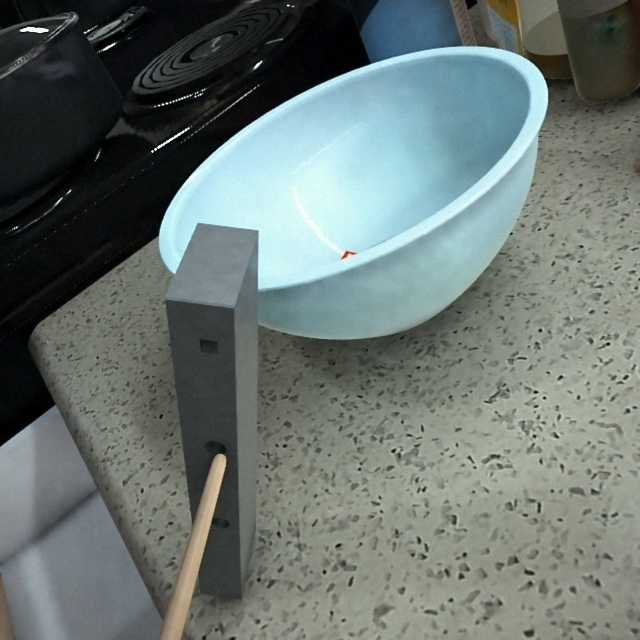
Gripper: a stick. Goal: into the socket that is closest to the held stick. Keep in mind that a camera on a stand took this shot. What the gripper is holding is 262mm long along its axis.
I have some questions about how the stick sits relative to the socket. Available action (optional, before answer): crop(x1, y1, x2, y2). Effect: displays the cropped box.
crop(150, 390, 320, 560)
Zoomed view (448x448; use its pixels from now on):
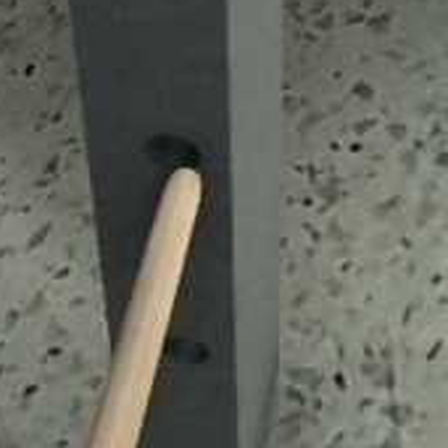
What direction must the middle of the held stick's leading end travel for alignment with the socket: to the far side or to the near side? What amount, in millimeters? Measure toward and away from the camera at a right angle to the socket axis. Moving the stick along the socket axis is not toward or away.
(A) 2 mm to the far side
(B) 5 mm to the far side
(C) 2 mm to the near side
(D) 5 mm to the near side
B
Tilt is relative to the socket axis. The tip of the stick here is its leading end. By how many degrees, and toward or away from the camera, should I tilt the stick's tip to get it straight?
24 degrees, away from the camera.
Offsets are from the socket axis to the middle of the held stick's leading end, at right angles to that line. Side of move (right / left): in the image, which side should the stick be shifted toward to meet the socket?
Left
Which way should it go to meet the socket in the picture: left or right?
Left
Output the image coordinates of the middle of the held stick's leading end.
(188, 170)
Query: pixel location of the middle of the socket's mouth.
(172, 153)
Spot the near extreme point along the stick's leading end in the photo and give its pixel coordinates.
(189, 167)
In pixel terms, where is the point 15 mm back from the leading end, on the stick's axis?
(146, 319)
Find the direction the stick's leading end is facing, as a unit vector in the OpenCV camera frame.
[0.22, -0.89, 0.40]
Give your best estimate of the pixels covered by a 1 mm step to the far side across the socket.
5.5
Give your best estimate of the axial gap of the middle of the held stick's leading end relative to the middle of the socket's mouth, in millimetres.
5
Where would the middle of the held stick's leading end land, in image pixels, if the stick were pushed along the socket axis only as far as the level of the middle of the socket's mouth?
(199, 132)
